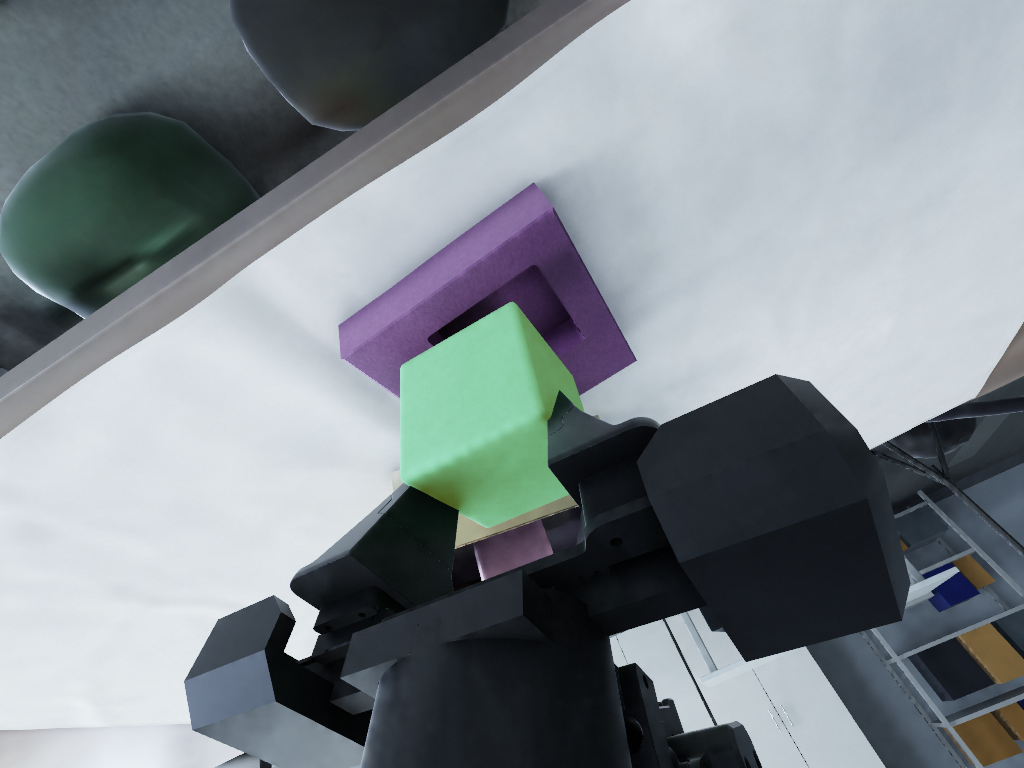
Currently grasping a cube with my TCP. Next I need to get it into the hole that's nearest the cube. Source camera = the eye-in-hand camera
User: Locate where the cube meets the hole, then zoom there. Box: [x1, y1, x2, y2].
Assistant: [230, 150, 680, 600]
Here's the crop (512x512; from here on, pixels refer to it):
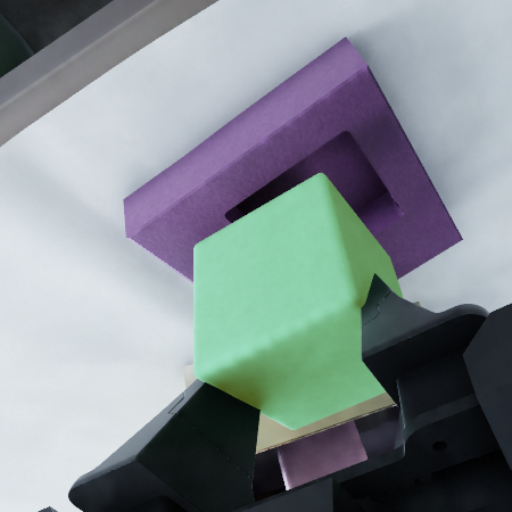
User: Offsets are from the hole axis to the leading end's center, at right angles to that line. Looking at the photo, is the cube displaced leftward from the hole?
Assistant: Yes
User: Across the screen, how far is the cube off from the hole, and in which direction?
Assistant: 15.1 mm to the left
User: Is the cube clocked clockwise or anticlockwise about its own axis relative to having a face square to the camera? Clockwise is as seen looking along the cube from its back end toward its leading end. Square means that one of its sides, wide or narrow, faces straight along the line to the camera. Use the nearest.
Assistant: anticlockwise
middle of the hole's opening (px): (320, 215)
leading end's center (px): (296, 250)
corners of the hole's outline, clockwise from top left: (222, 215), (347, 128), (404, 215), (298, 283)
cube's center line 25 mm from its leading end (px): (305, 297)
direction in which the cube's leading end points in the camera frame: [-0.16, -0.74, 0.66]
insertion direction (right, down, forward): [-0.29, -0.70, 0.65]
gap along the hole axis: 0.0175 m
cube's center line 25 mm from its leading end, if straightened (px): (313, 294)
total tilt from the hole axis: 8°
